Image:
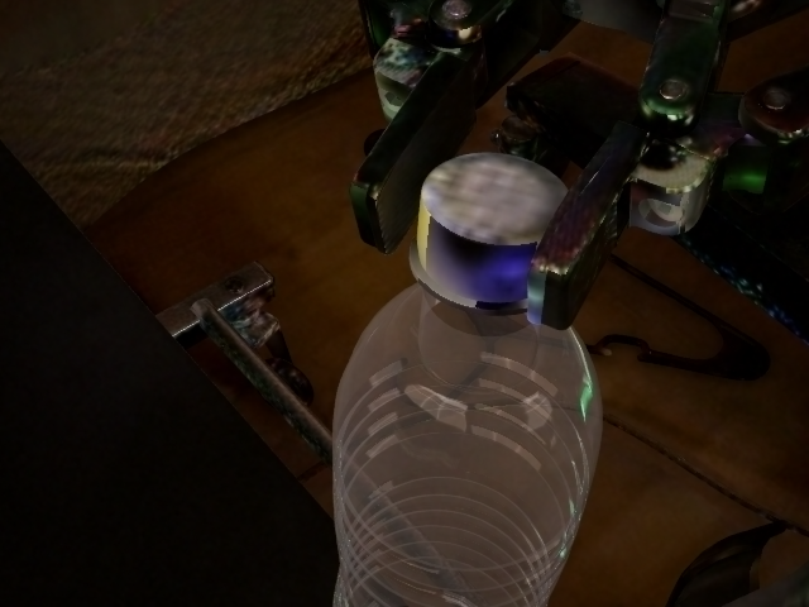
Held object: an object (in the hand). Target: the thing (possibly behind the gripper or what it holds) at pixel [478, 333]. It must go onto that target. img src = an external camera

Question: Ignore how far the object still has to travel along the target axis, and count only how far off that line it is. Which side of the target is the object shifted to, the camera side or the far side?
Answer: The far side, 3.9 mm.

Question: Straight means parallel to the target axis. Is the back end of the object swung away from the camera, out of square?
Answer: Yes

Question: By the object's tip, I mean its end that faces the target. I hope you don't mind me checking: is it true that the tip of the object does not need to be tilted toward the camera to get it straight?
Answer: Yes
